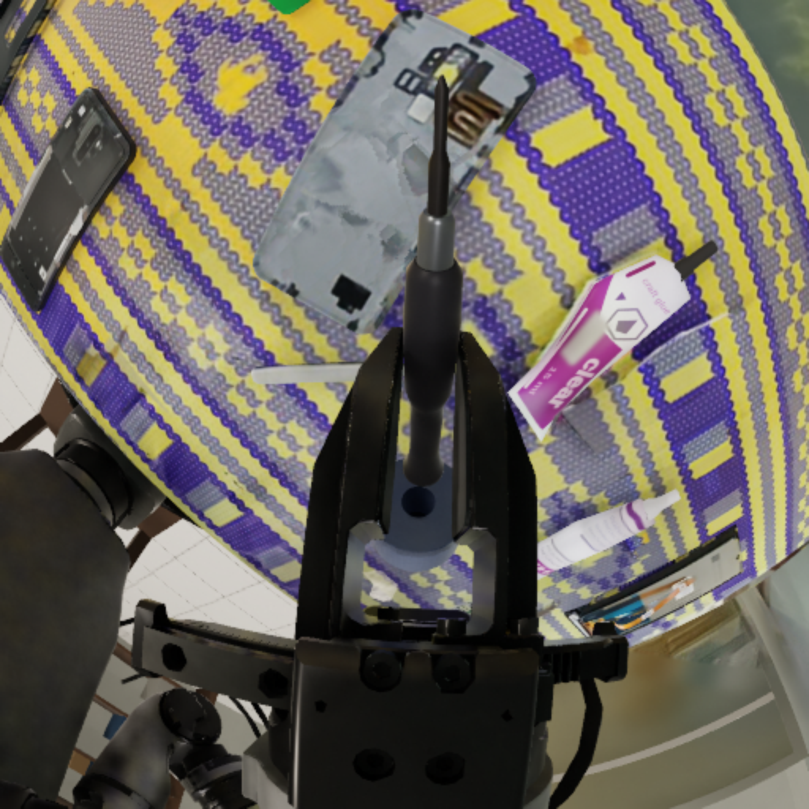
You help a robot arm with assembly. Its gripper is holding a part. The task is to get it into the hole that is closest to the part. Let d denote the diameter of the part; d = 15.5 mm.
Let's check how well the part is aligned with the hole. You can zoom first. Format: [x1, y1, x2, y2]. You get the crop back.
[300, 350, 510, 560]
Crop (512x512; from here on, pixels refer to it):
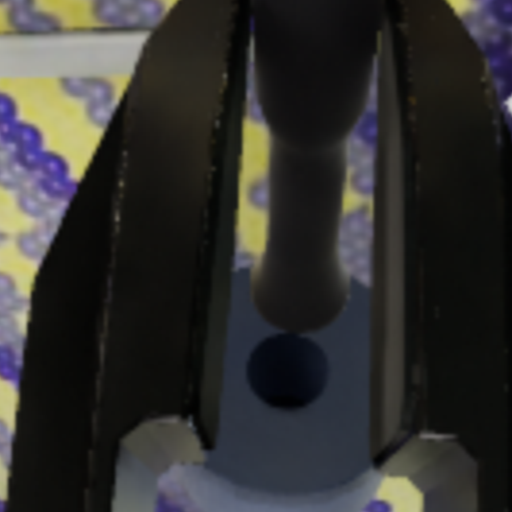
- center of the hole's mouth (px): [288, 370]
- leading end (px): [299, 290]
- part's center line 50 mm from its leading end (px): [312, 84]
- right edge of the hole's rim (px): [329, 374]
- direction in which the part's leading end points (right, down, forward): [0.01, 0.61, 0.79]
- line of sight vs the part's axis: 28.3°
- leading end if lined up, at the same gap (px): [297, 265]
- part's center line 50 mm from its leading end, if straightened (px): [317, 83]
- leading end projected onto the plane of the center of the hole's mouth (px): [289, 391]
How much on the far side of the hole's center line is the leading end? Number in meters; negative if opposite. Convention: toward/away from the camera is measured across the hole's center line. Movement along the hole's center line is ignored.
-0.0044
